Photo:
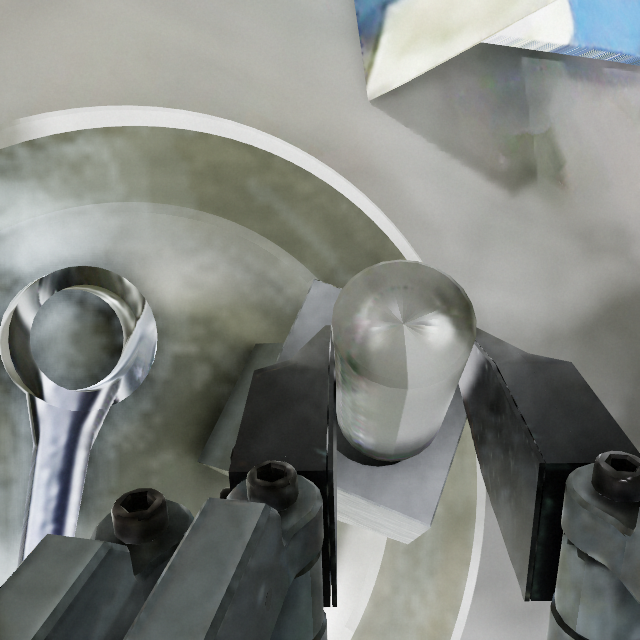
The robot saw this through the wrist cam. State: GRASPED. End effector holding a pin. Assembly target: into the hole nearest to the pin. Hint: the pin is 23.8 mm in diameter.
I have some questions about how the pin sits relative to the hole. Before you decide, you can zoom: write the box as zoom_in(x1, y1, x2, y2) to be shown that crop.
zoom_in(220, 250, 500, 530)
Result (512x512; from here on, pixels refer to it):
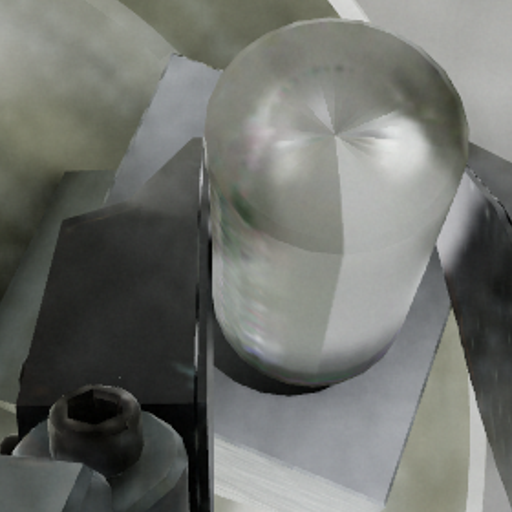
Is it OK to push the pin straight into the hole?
Not yet. Swing the pin's rear end 3° right and 3° to the near side, pivoting on its leading end. Move the pin 2.8 mm left. Then guide it straight in.
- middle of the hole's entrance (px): [285, 291]
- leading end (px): [308, 293]
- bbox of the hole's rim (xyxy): [181, 193, 389, 396]
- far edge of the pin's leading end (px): [333, 208]
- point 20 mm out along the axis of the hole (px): [297, 243]
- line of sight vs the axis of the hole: 16°
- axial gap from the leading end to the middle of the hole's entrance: 2.5 mm
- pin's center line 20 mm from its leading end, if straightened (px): [324, 245]
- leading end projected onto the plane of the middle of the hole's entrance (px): [307, 298]
